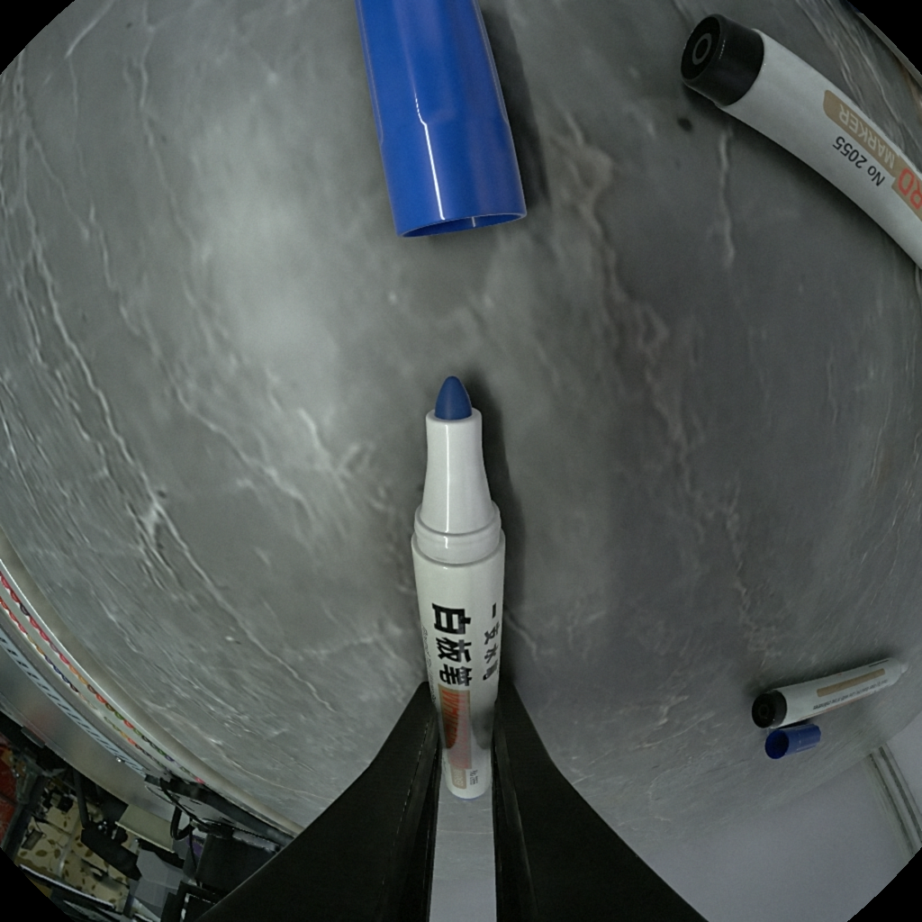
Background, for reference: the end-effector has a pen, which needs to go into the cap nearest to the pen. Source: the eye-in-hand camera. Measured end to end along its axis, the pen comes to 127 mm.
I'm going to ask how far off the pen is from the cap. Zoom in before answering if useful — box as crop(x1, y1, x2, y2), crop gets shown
crop(140, 110, 580, 550)
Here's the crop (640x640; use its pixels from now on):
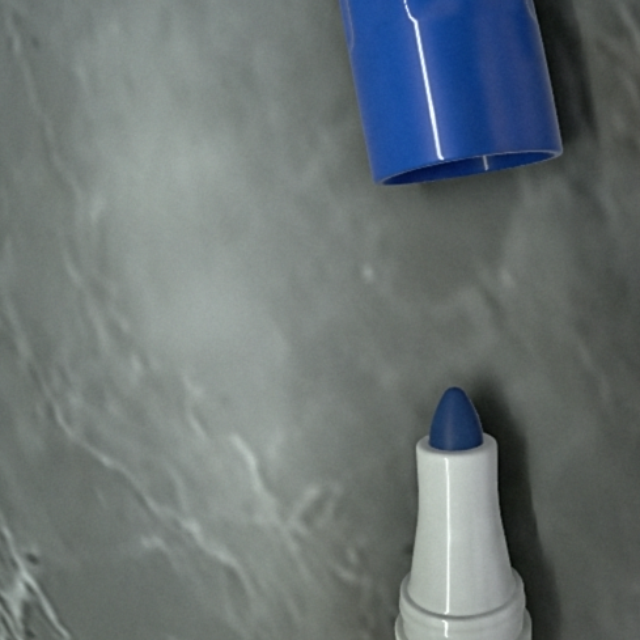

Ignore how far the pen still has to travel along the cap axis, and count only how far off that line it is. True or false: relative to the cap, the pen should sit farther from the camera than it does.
False

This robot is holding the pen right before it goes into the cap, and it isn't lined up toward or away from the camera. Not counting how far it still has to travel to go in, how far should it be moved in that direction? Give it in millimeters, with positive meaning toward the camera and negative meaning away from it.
+2 mm

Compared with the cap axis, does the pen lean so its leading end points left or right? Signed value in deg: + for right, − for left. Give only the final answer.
8

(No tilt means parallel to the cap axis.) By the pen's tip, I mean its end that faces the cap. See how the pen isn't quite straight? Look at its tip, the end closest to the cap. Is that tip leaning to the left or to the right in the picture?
Right

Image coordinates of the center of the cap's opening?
(468, 167)

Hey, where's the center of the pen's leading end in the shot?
(454, 386)

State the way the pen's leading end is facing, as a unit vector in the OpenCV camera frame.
[-0.03, -0.90, -0.44]

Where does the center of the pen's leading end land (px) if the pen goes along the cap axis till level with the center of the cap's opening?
(414, 179)

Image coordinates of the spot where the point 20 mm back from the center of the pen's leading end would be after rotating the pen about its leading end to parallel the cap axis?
(491, 586)
